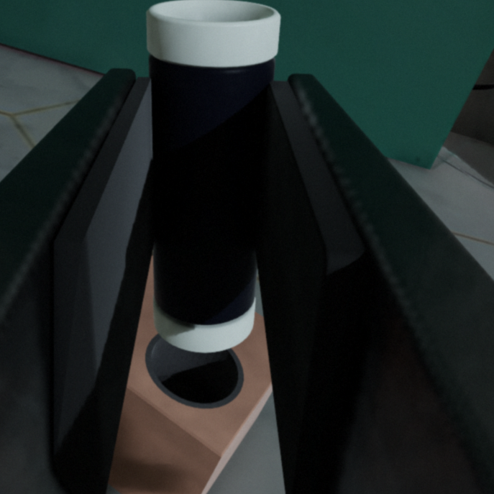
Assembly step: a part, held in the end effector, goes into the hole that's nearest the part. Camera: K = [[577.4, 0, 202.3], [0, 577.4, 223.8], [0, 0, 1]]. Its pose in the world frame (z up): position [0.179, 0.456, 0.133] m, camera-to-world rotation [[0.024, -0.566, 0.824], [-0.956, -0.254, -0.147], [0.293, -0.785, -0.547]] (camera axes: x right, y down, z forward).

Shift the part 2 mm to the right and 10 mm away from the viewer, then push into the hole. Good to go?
No. Tilt the part's rear end 16 degrees to the right, pivoting on its lower end. Then make that move, and push it straight in.
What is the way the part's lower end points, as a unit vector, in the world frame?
[-0.08, -0.27, -0.96]
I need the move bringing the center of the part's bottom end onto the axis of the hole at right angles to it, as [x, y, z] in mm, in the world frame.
[9.3, -4.8, 0.0]
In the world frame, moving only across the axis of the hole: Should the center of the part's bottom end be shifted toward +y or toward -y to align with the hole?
-y
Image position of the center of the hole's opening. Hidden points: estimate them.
(195, 364)
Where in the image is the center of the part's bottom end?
(203, 319)
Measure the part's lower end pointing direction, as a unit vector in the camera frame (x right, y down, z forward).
[-0.02, 0.86, 0.50]
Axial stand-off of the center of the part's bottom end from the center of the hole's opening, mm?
23 mm
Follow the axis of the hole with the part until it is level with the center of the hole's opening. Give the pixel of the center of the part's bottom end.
(172, 393)
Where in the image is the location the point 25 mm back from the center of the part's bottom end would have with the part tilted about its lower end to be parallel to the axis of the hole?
(246, 217)
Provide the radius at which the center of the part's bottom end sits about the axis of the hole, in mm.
10 mm
